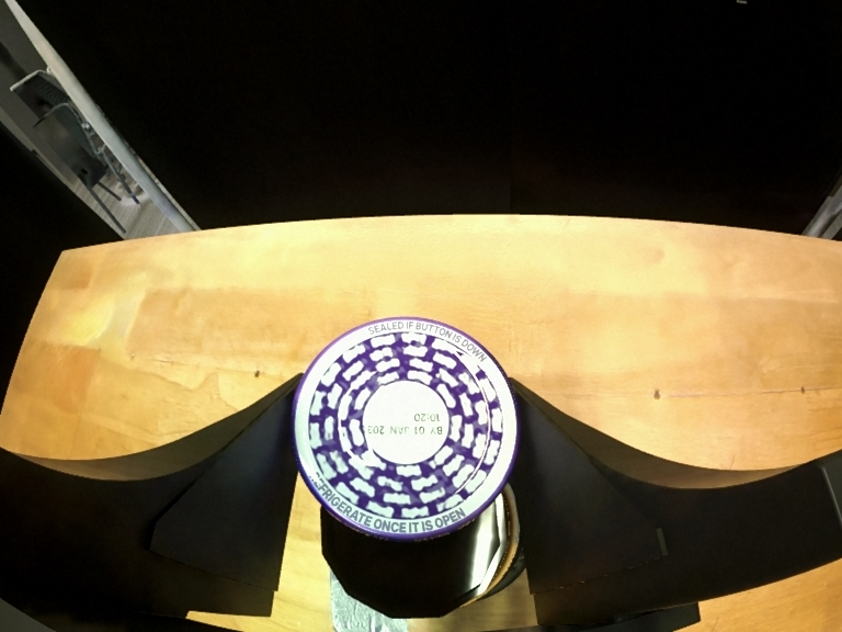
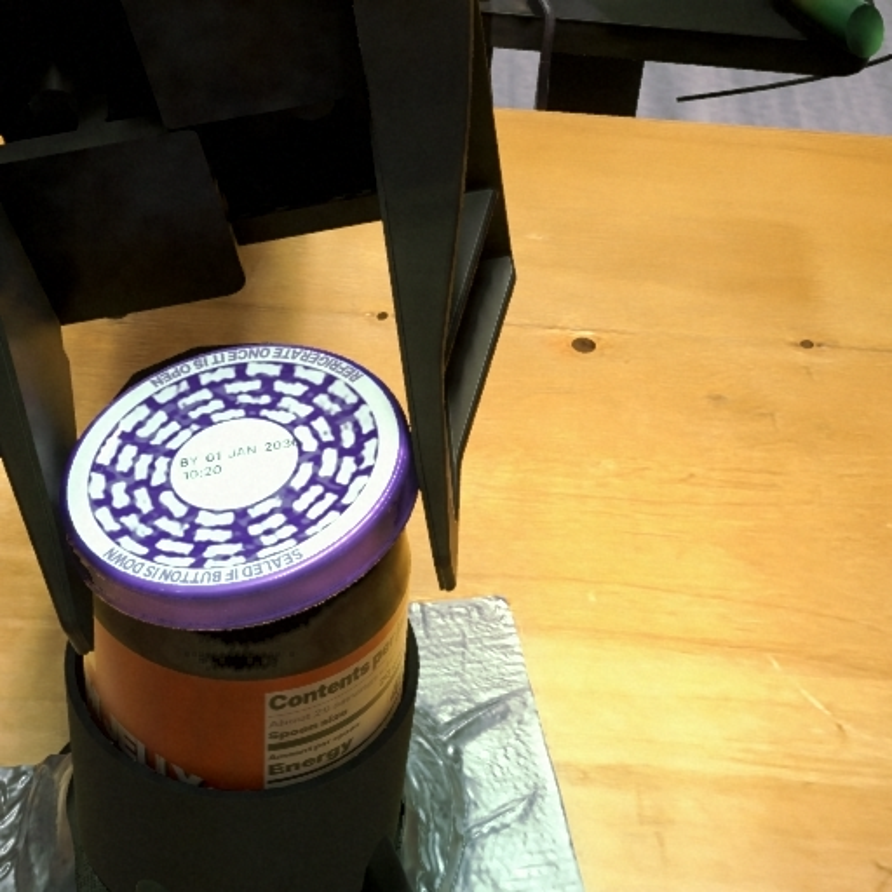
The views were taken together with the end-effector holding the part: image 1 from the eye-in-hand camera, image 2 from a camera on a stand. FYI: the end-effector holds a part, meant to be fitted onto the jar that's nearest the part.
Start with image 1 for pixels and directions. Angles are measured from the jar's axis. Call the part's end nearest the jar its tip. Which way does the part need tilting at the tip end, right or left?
Right

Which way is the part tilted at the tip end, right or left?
Left

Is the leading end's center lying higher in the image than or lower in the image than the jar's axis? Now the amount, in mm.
higher, 30.3 mm

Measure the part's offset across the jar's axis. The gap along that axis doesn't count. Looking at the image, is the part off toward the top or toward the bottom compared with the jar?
It's off toward the top of the image.
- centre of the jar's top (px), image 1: (408, 529)
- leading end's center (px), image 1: (405, 427)
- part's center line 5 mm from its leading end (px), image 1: (405, 424)
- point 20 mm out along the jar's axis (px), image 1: (393, 532)
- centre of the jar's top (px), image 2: (246, 433)
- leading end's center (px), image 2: (243, 494)
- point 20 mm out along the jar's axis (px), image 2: (246, 356)
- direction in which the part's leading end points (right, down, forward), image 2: [0.14, 0.72, 0.68]
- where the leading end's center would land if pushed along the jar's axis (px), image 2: (243, 538)
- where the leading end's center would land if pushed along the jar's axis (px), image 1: (413, 435)
